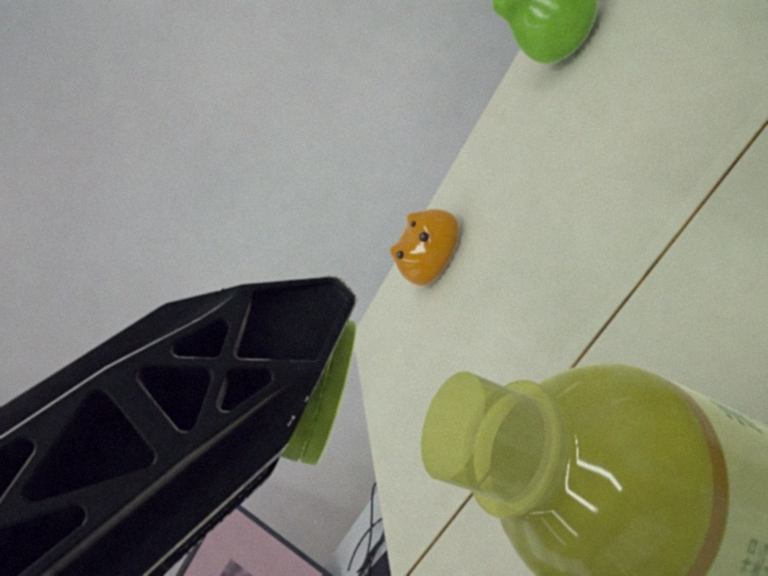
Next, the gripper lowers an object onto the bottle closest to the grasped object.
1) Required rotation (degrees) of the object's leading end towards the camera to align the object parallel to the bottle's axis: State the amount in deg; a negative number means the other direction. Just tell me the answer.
-12.1
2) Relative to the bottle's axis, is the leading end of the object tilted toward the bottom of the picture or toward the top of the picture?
Up
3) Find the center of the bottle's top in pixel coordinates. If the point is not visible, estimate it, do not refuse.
(450, 423)
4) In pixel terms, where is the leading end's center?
(336, 391)
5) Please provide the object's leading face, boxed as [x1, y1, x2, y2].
[315, 321, 357, 466]
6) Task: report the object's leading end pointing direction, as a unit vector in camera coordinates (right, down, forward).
[0.95, 0.29, 0.13]
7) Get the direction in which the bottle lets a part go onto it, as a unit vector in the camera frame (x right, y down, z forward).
[0.87, 0.38, 0.31]
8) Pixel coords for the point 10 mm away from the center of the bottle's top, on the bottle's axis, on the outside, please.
(411, 409)
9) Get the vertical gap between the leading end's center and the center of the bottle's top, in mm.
27
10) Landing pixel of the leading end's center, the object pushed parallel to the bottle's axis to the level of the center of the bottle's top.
(447, 431)
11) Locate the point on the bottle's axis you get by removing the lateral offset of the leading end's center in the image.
(339, 383)
